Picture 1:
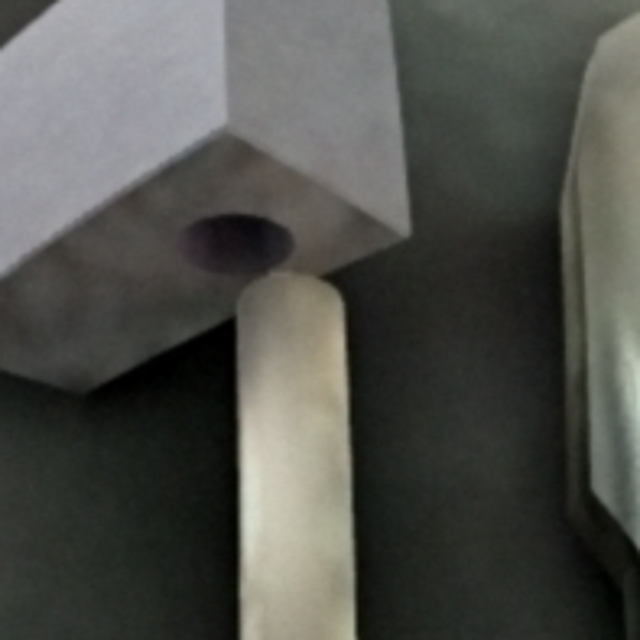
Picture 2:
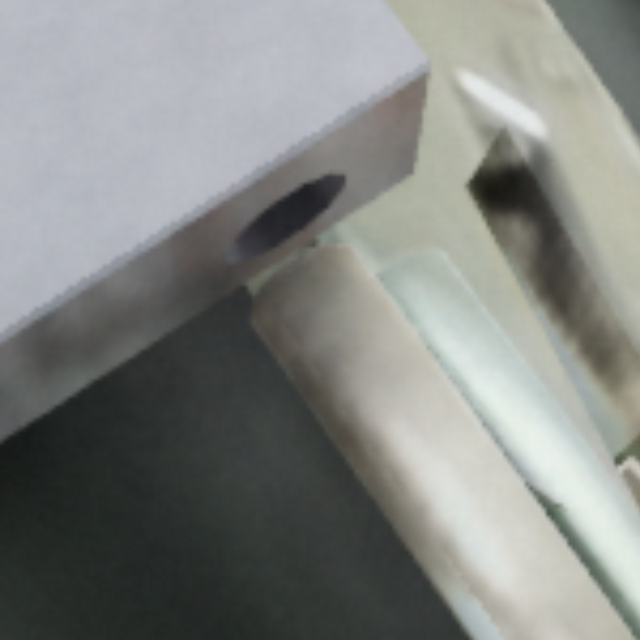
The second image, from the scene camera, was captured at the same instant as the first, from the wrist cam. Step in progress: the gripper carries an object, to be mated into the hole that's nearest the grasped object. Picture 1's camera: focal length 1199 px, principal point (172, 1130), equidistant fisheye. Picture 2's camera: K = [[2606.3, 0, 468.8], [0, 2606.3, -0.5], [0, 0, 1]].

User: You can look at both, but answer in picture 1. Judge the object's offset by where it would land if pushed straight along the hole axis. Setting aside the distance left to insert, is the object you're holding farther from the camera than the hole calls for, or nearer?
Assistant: Farther
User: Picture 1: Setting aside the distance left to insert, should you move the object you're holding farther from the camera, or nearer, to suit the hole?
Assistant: Nearer
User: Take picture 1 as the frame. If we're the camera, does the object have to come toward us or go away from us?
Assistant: toward us
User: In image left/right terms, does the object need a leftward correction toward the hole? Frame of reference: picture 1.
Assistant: Yes
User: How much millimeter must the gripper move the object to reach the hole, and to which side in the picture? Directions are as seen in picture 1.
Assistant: 5.0 mm to the left
